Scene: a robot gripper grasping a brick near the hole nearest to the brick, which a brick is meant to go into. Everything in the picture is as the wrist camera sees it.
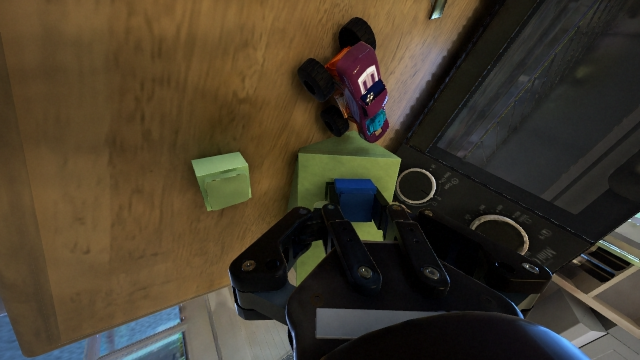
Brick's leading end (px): [351, 195]
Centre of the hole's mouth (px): [343, 200]
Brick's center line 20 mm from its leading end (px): [355, 205]
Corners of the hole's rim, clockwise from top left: [325, 181], [365, 183], [359, 217], [323, 215]
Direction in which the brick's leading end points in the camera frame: [-0.01, -0.37, 0.93]
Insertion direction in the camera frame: [0.00, -0.37, 0.93]
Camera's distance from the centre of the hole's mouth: 17.8 cm
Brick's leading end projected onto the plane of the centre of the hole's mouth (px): [350, 194]
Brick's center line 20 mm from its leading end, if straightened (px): [354, 205]
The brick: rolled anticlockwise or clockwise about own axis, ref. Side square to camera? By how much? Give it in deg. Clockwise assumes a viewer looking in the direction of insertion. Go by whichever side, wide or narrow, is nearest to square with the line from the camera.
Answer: Clockwise, 23°
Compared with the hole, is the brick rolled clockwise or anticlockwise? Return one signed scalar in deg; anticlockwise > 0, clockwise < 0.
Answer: 2
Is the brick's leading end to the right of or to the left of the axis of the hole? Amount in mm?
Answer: Right, 8.1 mm
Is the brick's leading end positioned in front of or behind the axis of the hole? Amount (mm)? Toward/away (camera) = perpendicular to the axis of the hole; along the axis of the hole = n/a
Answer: In front, 4.1 mm
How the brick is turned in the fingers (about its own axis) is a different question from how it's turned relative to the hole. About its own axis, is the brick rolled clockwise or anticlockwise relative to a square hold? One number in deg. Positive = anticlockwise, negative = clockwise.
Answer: 0
